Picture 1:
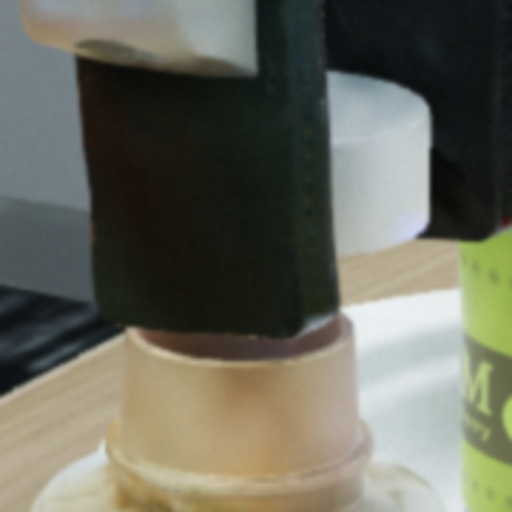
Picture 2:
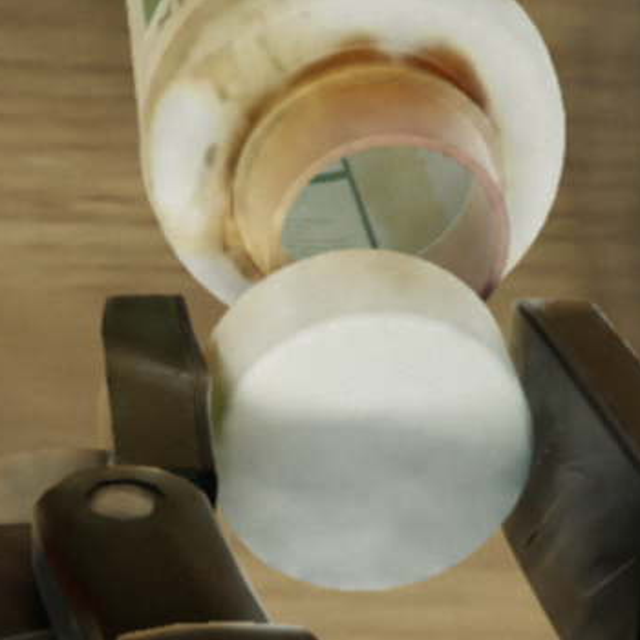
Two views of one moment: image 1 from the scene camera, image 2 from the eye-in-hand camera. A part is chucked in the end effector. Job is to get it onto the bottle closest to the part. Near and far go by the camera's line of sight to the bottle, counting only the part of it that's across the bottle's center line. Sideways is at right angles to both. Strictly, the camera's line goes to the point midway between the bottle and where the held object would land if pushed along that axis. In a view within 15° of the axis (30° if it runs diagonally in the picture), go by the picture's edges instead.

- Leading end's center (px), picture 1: (280, 220)
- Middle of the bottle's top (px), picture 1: (240, 326)
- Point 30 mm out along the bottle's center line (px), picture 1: (242, 24)
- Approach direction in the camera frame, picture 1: [0.04, 0.93, 0.36]
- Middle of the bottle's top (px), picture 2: (389, 246)
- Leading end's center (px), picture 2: (350, 387)
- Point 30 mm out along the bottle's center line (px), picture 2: (452, 415)
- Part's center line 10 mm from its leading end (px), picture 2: (370, 449)
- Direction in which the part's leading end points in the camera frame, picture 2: [-0.01, -0.42, 0.91]
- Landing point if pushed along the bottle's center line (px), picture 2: (329, 316)
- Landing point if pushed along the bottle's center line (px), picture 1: (278, 353)
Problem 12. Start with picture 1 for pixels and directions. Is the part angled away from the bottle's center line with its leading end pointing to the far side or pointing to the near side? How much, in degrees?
Near side, 0.9°
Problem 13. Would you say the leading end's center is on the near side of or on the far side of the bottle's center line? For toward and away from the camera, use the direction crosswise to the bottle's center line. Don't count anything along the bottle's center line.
Near side
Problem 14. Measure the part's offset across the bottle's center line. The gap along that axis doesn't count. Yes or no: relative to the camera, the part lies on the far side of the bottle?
No
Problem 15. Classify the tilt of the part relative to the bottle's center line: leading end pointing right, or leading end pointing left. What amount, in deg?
Left, 1.2°
